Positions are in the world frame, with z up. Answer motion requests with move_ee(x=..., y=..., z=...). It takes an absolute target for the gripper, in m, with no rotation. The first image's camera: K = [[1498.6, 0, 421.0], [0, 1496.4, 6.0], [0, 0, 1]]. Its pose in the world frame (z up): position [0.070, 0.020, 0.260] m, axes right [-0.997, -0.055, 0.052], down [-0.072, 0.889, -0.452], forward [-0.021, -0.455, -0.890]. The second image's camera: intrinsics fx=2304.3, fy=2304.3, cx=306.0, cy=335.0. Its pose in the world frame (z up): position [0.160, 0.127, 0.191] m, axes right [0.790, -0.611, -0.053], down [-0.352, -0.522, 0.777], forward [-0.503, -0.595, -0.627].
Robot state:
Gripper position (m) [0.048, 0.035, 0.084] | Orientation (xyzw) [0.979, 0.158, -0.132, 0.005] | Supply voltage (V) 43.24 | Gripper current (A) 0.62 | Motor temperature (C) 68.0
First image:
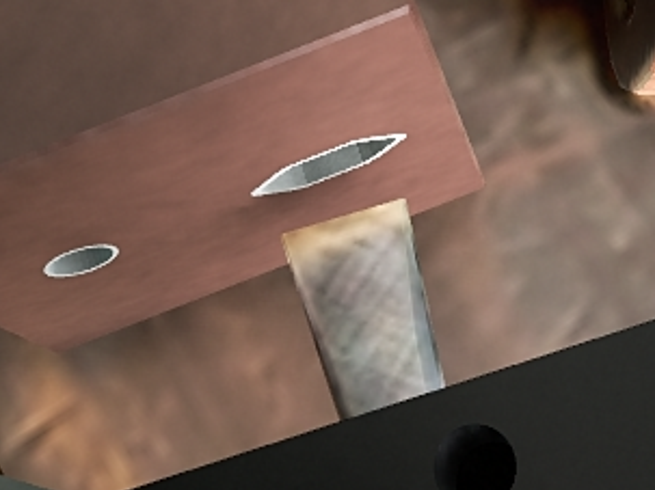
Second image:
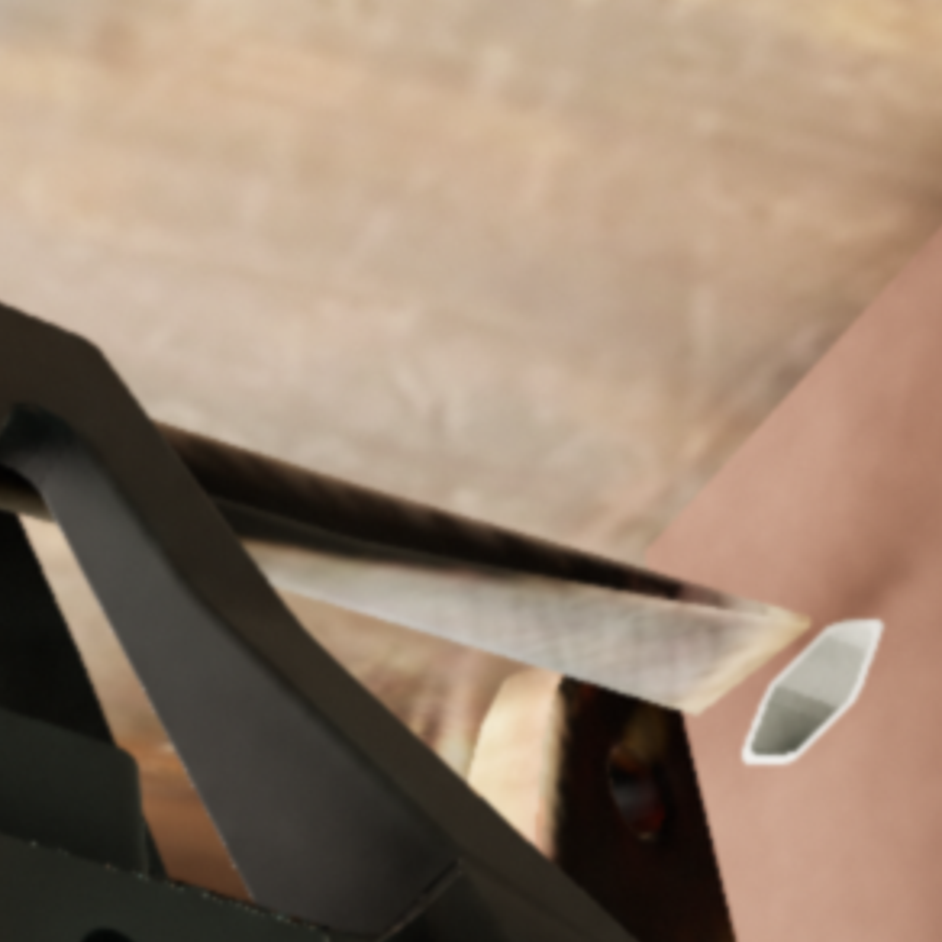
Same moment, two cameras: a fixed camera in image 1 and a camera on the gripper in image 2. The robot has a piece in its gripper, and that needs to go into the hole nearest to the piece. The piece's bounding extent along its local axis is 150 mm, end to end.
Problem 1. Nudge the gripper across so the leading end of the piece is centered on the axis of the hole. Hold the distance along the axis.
move_ee(x=0.048, y=0.035, z=0.084)
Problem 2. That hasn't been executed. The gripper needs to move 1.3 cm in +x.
move_ee(x=0.061, y=0.035, z=0.084)
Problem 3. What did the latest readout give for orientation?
[0.979, 0.158, -0.132, 0.005]
